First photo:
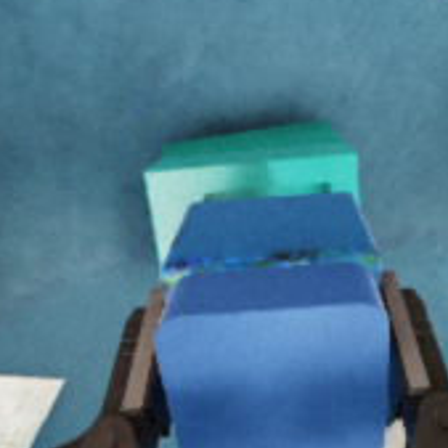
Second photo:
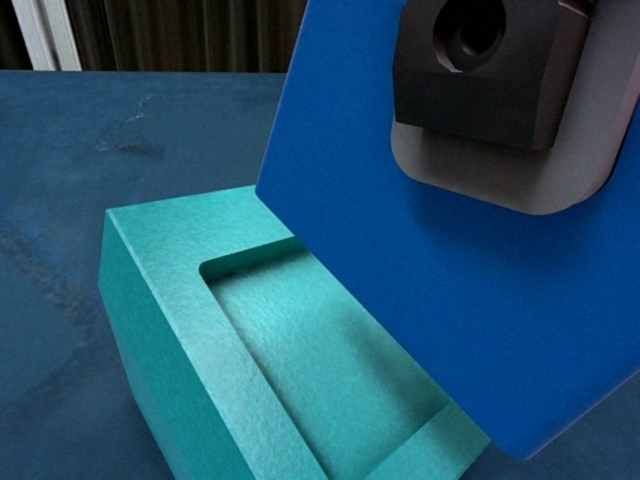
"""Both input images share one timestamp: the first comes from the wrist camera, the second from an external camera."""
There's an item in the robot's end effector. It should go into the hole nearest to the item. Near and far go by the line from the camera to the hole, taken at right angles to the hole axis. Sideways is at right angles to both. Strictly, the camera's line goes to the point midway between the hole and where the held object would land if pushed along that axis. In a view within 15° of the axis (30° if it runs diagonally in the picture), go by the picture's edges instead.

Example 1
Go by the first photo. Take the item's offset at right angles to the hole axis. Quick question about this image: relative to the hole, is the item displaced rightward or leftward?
It's displaced rightward.
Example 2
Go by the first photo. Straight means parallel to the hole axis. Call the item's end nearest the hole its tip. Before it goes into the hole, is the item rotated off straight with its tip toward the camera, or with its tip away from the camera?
It's rotated with its tip toward the camera.
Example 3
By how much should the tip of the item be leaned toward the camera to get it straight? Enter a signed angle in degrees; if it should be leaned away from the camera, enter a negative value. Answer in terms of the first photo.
-8.4°
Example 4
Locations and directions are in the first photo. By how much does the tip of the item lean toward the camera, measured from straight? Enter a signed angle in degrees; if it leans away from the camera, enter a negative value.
8.4°
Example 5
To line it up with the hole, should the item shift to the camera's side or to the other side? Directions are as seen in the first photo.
the other side
